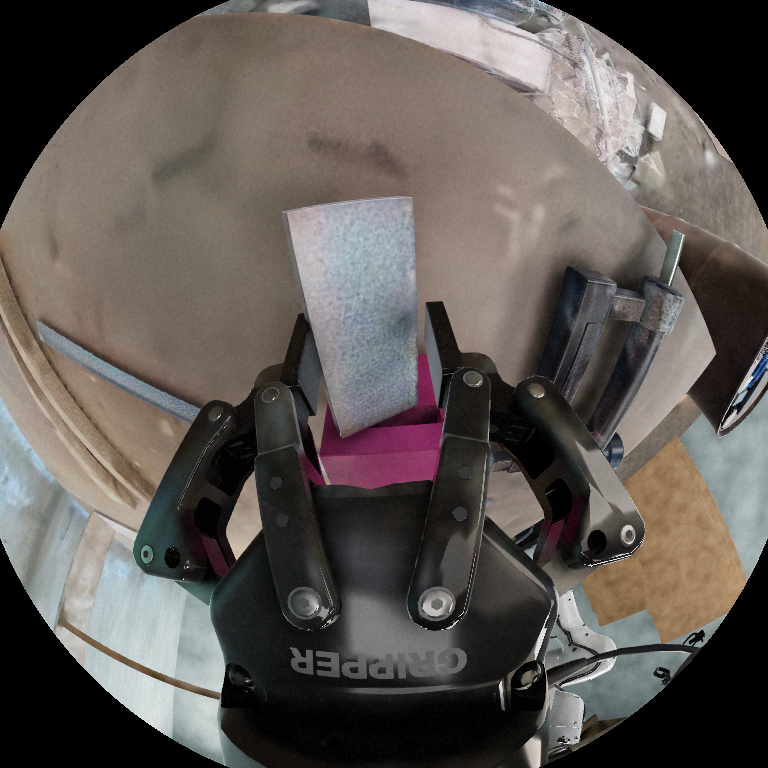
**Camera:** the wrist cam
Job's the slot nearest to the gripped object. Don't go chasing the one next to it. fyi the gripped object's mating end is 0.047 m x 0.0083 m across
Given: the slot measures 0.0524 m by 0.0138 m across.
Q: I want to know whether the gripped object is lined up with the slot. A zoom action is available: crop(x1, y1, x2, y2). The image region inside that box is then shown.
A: crop(180, 170, 510, 500)
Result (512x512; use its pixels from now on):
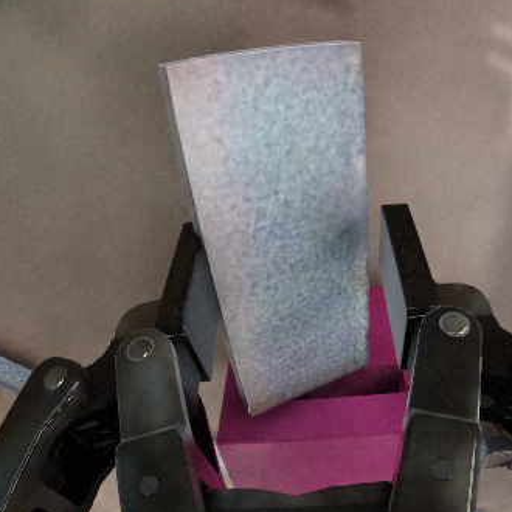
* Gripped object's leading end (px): (307, 383)
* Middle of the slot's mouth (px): (330, 383)
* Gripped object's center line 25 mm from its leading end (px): (300, 328)
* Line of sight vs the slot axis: 43°
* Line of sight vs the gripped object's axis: 43°
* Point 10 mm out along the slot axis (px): (329, 363)
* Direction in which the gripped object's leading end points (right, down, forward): [0.07, 0.76, 0.65]
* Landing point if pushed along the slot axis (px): (307, 385)
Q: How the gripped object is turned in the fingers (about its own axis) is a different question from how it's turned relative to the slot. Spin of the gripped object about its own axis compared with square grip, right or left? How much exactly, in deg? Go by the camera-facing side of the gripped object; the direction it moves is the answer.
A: 27° right
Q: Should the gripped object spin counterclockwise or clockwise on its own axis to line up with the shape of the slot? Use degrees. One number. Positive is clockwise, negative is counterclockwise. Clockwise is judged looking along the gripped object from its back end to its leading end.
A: 27
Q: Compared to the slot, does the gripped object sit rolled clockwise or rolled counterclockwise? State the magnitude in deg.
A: 27° counterclockwise
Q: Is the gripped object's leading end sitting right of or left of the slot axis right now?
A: Left
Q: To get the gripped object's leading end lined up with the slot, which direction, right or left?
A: Right
